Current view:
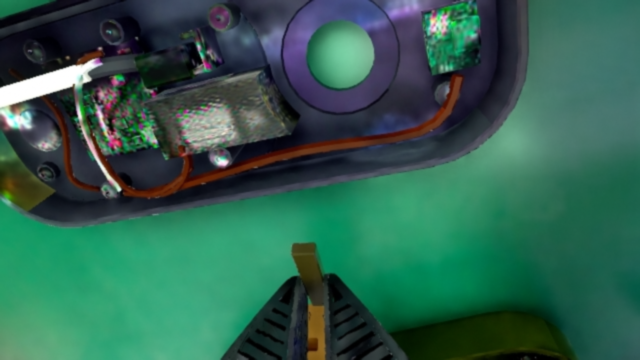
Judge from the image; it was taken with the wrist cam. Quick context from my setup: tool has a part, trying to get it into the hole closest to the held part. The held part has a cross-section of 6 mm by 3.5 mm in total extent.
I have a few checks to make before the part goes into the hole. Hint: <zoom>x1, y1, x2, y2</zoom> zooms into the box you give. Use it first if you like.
<zoom>240, 220, 380, 360</zoom>
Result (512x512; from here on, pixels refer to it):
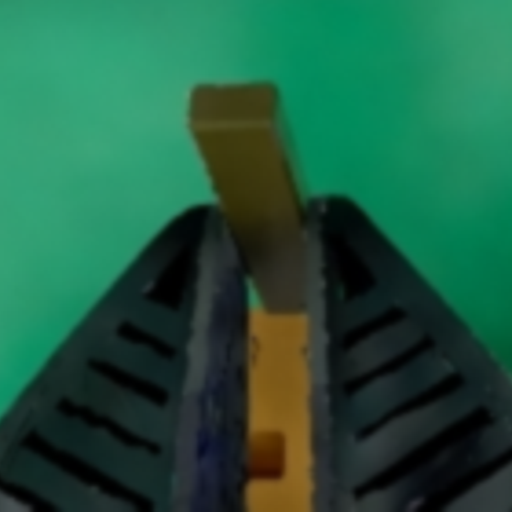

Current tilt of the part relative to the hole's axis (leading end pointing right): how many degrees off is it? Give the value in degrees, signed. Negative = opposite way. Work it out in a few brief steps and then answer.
Leading end at (300, 295)
30 mm back along its center line: (230, 102)
If it were straight, that would be at (246, 155)
The difference has a component of 17.3 px left
At about 15.23 px/mm, that's 17.3 / 15.23 = 1.1 mm
Its rear end leans asin(1.1 / 30) = 2° that way, so its leading end points right
Final answer: +2

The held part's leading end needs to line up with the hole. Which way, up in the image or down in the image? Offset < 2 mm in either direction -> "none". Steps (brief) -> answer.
Leading end at (300, 295), hole at (248, 455)
Gap along the axis ≈ 23.3 mm
Pushed straight in, it lands at (329, 369)
Its miss has a component of 83.6 px up in the image
Scale that way ≈ 11.19 px/mm
Offset = 83.6 / 11.19 = 7.5 mm
Final answer: down

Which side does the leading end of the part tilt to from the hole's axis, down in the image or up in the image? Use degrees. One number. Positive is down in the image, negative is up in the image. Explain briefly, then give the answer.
Leading end at (300, 295)
30 mm back along its center line: (230, 102)
If it were straight, that would be at (246, 155)
The difference has a component of 55.2 px up in the image
At about 14.42 px/mm, that's 55.2 / 14.42 = 3.8 mm
Its rear end leans asin(3.8 / 30) = 7° that way, so its leading end points down in the image
Final answer: +7

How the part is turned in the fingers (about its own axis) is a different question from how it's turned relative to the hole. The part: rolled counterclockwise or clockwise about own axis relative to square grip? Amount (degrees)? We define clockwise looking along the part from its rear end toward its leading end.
3° clockwise
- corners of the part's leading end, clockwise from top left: (265, 275), (337, 274), (336, 315), (262, 316)
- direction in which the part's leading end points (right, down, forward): [0.16, 0.65, 0.74]
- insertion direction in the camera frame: [0.12, 0.55, 0.83]
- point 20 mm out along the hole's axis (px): (212, 403)
